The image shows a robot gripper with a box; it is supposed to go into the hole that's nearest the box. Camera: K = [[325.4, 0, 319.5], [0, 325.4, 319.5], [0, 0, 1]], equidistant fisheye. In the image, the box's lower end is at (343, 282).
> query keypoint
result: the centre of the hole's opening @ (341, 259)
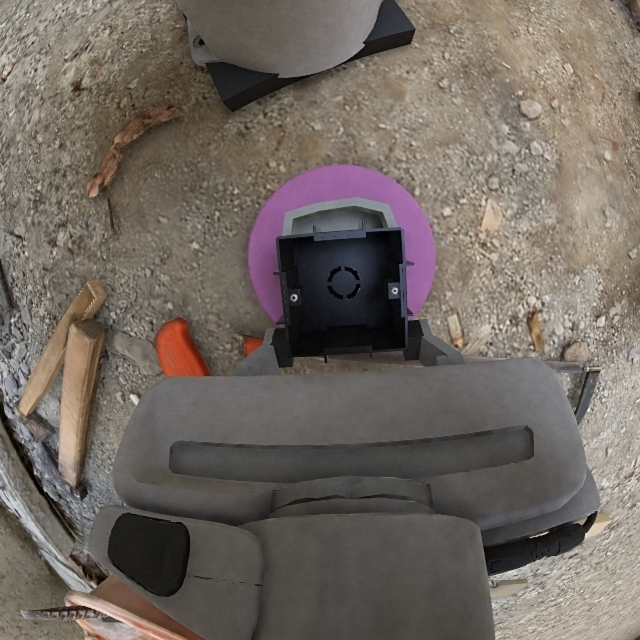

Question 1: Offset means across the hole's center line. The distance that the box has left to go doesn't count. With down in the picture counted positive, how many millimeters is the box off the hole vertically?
14 mm
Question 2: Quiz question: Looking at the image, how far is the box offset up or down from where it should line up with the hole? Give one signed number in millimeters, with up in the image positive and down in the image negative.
-14 mm
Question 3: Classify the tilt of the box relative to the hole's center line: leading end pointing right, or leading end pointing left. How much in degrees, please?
1° left
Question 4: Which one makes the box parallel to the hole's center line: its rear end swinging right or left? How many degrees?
1° left
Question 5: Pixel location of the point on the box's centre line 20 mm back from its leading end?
(343, 287)
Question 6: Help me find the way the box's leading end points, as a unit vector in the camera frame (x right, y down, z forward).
[0.07, -0.24, 0.97]
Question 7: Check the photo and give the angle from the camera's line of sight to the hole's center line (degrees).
3
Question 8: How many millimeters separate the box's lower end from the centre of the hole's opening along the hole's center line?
Hard to tell from nearly end-on: probably 15 to 39 mm. A side view would help.
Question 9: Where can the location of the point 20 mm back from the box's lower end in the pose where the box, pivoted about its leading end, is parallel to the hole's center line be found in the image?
(343, 286)
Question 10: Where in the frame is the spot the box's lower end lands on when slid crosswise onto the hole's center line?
(340, 261)
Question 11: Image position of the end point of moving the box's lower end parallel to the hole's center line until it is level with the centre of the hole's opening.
(344, 278)
